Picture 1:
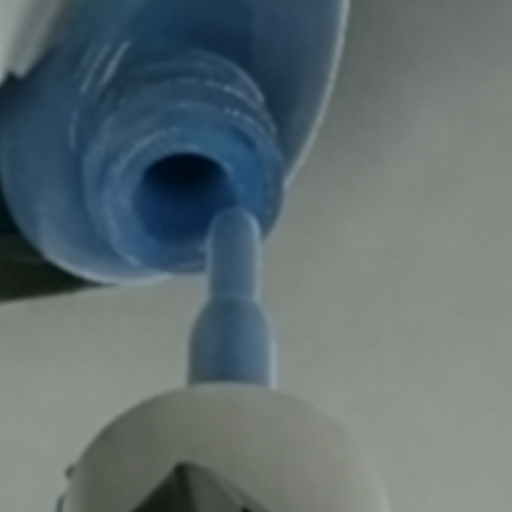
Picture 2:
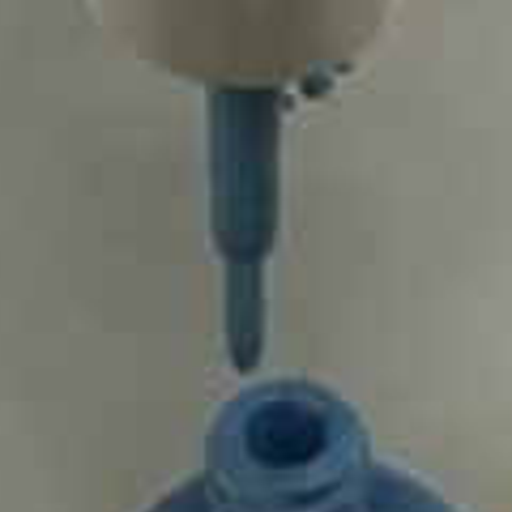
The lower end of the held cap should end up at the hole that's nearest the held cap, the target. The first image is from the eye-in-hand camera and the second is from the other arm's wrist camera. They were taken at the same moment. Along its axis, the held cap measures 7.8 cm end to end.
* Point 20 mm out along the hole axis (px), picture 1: [199, 353]
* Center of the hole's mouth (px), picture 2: [285, 432]
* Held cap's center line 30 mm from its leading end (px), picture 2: [243, 41]
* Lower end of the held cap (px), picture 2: [244, 366]
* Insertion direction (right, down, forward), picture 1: [-0.09, -0.52, 0.85]
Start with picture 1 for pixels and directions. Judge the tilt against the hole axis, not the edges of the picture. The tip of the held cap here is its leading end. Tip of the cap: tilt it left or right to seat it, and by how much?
Left by 4°
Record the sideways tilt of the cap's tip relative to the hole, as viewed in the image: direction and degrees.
Right, 4°
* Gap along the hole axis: 5.9 mm
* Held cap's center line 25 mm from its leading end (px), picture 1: [228, 428]
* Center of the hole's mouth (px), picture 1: [185, 200]
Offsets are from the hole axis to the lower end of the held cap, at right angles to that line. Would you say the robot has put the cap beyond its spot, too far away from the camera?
No
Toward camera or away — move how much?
1.3 mm away from the camera.
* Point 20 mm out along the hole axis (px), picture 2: [278, 242]
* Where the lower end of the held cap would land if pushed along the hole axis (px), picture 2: [248, 416]
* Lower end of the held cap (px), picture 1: [234, 217]
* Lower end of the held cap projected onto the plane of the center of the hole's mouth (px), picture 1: [229, 176]
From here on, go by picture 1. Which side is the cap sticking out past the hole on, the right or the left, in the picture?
right
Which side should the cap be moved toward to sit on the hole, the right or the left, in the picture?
left
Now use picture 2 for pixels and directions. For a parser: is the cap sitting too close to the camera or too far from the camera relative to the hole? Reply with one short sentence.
It is too far from the camera.
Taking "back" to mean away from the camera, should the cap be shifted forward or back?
forward
